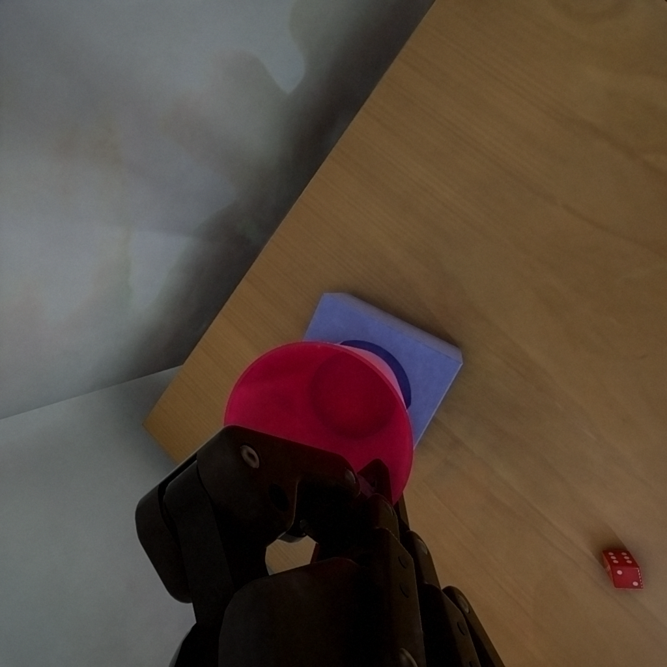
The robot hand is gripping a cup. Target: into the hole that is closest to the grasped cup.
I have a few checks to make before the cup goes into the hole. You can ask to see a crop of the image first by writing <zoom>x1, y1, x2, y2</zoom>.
<zoom>280, 280, 480, 480</zoom>
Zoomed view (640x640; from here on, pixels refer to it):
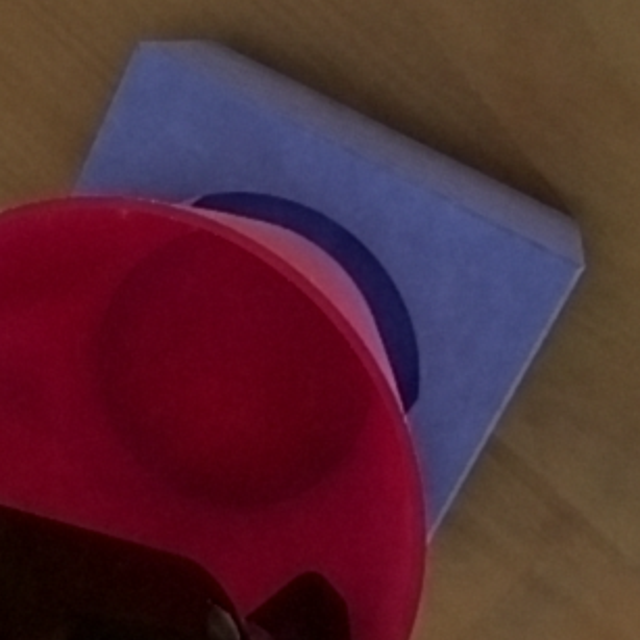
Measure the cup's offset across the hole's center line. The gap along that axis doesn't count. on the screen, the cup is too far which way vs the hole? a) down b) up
b
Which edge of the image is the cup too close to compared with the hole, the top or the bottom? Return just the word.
top
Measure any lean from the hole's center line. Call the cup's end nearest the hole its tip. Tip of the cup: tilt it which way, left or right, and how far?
4° to the right
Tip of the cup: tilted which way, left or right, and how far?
4° to the left
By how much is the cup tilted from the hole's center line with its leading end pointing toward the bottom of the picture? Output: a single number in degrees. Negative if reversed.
3
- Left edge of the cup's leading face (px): [94, 353]
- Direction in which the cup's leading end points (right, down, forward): [0.25, -0.05, 0.97]
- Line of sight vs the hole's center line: 21 deg
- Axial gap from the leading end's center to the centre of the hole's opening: 4 mm
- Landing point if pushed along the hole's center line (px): [239, 358]
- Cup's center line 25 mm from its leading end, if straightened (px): [197, 402]
